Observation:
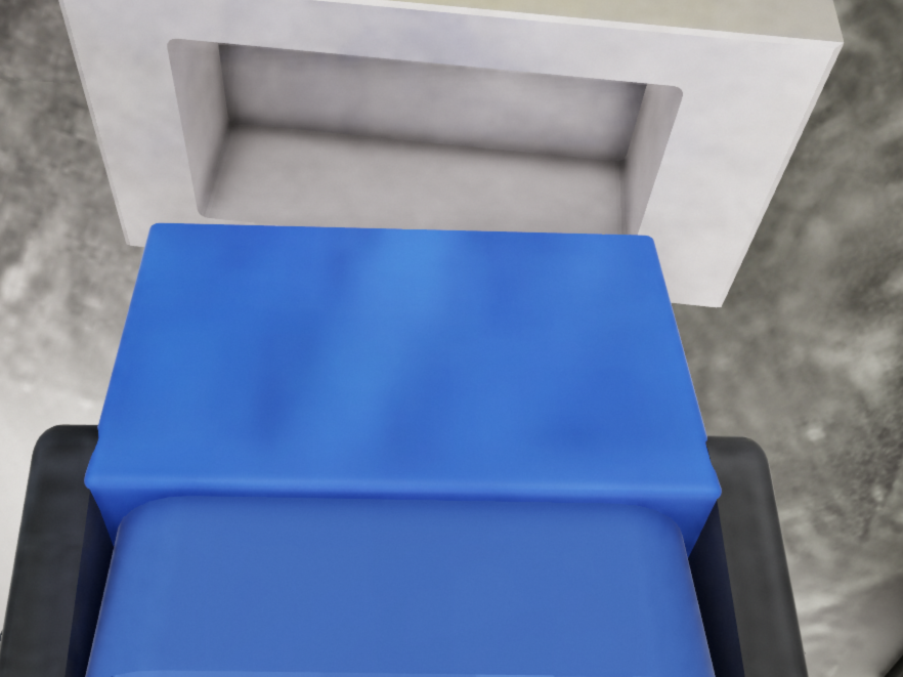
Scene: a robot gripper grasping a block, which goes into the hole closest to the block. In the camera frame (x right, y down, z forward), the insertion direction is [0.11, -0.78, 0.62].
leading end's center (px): [399, 314]
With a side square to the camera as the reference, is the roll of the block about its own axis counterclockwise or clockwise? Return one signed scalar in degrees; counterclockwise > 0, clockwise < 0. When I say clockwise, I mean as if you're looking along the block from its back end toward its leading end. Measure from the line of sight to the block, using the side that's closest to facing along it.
-2
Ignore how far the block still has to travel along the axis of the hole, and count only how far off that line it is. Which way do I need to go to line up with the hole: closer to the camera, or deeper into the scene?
Closer to the camera.
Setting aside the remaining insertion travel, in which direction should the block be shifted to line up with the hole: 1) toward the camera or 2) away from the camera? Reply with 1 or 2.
1
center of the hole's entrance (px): [416, 158]
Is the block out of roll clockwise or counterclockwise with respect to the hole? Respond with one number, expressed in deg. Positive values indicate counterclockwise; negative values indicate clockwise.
0
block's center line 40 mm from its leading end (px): [400, 588]
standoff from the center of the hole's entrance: 18.7 mm
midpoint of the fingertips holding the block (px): [401, 417]
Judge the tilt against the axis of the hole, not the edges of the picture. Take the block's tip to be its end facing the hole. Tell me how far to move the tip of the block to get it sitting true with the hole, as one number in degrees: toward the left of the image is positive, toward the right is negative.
-6°
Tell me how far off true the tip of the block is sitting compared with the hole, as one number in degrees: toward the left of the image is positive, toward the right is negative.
6°
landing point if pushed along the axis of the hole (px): [413, 213]
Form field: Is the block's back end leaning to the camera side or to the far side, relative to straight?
The back end leans 7° to the camera side.
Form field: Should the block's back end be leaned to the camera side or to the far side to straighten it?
The back end should be leaned 7° to the far side.
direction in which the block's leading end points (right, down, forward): [0.00, -0.70, 0.71]
